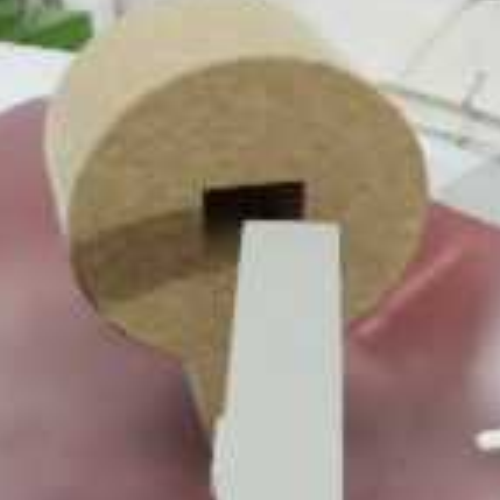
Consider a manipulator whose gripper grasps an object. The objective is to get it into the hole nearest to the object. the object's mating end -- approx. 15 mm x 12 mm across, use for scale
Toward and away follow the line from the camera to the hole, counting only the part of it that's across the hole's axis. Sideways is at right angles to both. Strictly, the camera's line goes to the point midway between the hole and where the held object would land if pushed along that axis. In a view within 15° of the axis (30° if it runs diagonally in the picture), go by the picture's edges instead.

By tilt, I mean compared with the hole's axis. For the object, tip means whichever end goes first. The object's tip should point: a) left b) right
a

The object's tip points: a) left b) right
b

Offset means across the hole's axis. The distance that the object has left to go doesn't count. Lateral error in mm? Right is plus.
3 mm
